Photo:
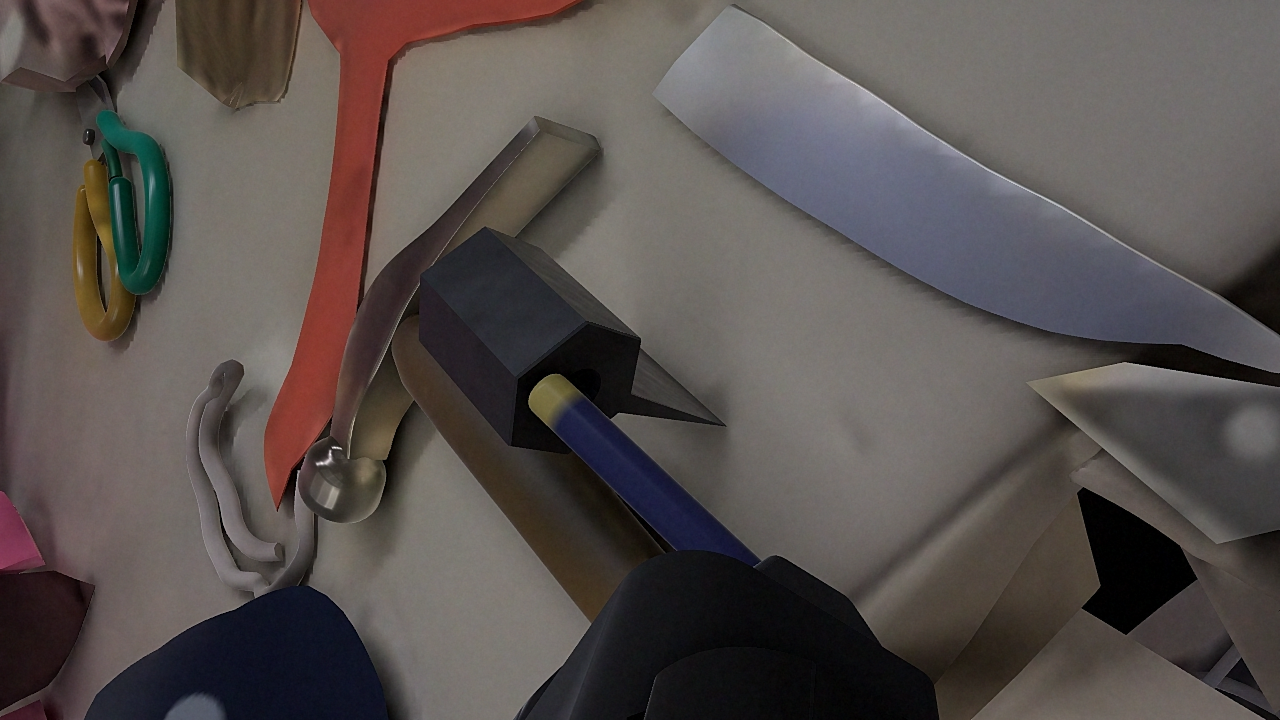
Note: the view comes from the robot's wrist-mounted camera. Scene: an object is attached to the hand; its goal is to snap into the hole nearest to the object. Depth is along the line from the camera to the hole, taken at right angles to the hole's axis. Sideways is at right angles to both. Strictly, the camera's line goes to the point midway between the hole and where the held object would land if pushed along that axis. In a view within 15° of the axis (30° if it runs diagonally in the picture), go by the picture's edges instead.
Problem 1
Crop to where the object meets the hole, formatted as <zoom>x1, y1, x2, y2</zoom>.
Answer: <zoom>390, 270, 670, 550</zoom>
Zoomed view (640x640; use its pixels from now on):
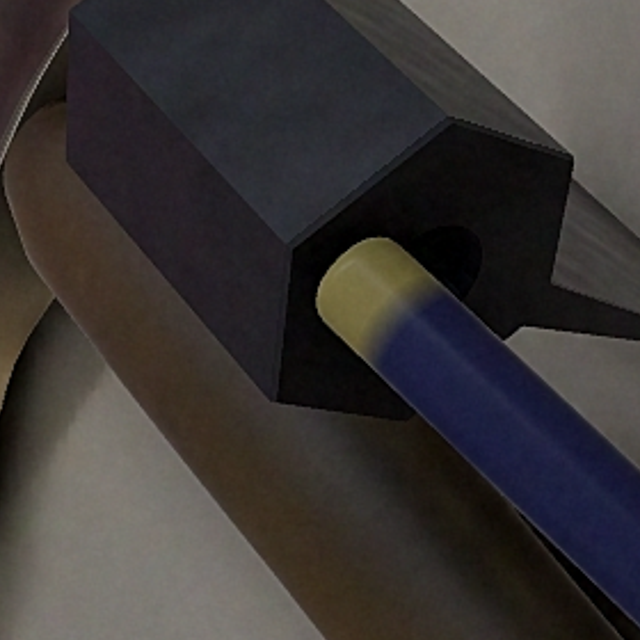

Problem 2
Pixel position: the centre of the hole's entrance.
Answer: x=428, y=280

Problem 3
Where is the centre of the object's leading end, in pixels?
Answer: x=349, y=271

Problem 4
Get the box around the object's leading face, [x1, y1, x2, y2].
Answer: [309, 229, 388, 312]

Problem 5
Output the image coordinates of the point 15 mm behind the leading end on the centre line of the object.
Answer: x=486, y=401

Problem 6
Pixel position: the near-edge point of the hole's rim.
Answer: x=400, y=250

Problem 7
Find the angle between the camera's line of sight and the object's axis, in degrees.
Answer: 65.3

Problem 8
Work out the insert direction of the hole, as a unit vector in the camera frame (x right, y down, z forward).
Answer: [-0.60, -0.55, 0.59]

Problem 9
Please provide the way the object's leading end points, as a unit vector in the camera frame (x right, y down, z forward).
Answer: [-0.70, -0.62, 0.37]

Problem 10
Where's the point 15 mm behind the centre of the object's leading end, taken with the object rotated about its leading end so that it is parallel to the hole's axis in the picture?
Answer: x=463, y=392

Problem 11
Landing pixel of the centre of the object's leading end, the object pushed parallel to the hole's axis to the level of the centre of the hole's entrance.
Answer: x=337, y=258

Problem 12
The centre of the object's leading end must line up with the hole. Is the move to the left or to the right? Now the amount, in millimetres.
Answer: 3.9 mm right

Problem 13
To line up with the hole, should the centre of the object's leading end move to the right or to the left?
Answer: right

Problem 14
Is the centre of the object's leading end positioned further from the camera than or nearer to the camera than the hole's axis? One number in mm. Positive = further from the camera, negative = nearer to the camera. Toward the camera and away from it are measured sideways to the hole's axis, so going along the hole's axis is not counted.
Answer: -9.7

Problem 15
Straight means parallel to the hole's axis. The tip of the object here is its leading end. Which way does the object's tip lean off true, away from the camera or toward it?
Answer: Toward

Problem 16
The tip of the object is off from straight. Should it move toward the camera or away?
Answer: away
